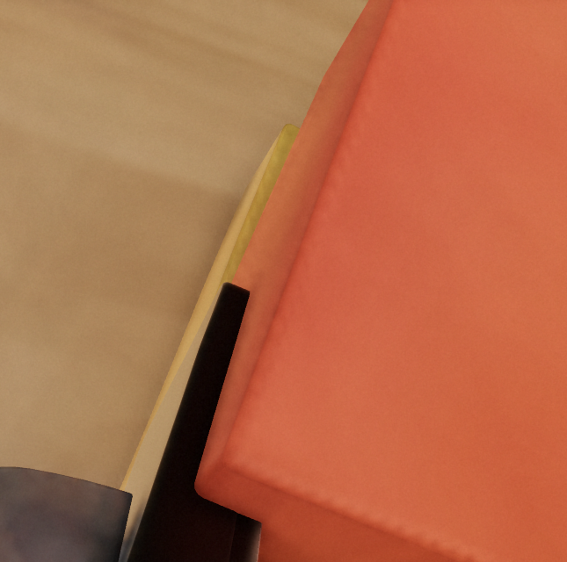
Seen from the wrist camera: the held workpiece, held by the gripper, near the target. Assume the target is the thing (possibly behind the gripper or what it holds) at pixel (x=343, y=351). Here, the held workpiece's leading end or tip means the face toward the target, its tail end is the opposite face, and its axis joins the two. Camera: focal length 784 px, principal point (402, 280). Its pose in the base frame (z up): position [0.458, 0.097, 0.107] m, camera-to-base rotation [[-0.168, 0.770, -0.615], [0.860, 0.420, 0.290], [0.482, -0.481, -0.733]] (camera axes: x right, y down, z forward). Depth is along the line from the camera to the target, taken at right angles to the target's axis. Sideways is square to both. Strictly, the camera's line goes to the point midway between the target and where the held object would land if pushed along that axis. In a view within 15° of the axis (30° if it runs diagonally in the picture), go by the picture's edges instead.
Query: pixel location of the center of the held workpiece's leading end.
(369, 333)
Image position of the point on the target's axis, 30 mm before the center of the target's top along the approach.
(459, 238)
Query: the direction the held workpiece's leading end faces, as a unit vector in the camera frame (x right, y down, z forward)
[-0.47, 0.49, 0.74]
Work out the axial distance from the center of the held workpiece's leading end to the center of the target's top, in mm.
10.2 mm
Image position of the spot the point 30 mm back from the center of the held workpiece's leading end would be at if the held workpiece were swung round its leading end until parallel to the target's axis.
(507, 201)
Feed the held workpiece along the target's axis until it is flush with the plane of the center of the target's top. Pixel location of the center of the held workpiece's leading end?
(336, 365)
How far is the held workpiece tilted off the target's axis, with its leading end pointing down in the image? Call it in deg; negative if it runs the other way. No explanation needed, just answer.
1
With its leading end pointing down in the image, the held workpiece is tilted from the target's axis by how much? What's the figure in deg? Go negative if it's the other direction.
1
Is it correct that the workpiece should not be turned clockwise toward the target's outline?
Yes
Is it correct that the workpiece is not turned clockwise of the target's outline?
No
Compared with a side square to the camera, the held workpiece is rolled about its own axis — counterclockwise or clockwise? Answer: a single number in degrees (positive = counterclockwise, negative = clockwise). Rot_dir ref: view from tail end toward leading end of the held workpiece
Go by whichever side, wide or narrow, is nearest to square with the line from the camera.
24
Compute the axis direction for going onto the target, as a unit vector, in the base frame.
[0.00, 0.00, -1.00]
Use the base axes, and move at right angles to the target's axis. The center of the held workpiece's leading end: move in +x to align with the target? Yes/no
No
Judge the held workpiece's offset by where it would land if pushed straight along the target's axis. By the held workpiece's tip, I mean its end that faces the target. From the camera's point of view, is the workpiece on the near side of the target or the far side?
The near side.
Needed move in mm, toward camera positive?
-2.5 mm
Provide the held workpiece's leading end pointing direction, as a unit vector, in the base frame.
[0.00, 0.02, -1.00]
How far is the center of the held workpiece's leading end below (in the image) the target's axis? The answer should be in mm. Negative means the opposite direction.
0.7
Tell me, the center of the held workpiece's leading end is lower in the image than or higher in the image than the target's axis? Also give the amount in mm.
Lower, 0.7 mm
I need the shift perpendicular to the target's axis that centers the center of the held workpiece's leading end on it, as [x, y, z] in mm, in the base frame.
[-2.6, 0.5, 0.0]
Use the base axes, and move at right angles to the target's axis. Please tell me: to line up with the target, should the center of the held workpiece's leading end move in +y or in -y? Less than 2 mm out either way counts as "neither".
neither
